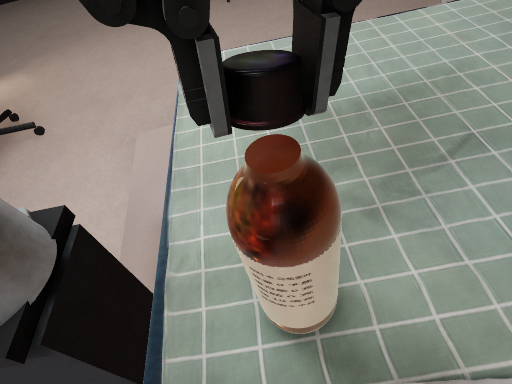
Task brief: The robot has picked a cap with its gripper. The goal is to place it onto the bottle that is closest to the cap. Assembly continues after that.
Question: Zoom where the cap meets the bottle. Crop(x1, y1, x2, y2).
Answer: crop(190, 30, 370, 210)
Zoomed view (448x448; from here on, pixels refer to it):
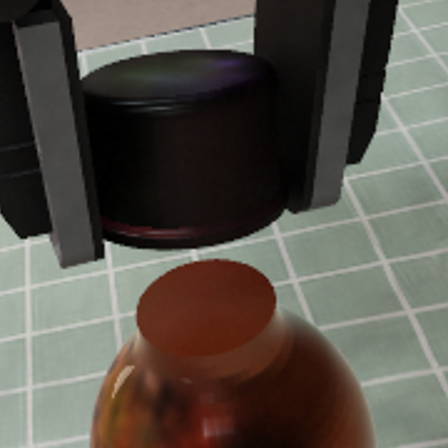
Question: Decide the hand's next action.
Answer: Tilt the cap's upper end 5.6° left and 12.3° to the near side, pivoting on its leading end. Then guide it straight on.
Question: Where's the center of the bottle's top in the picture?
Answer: [204, 305]
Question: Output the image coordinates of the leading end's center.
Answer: [184, 206]
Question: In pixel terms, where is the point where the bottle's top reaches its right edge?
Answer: [275, 291]
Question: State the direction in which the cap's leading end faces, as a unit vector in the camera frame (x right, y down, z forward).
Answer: [0.09, 0.80, 0.59]
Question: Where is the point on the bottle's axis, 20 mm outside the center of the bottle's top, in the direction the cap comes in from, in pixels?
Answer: [188, 216]
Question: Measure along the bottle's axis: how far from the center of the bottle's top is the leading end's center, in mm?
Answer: 22 mm
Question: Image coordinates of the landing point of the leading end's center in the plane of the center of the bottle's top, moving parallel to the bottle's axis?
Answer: [202, 305]
